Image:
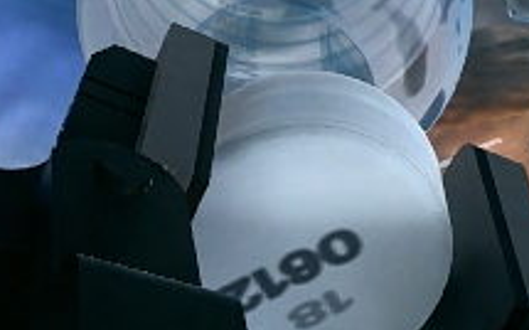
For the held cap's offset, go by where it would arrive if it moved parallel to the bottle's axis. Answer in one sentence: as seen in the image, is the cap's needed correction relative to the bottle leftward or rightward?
Its needed correction is leftward.
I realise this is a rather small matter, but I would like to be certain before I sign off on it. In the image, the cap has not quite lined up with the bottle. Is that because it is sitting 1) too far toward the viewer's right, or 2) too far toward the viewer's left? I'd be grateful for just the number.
1
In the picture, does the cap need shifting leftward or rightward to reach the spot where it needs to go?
It needs shifting leftward.
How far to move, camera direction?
3.0 mm toward the camera.
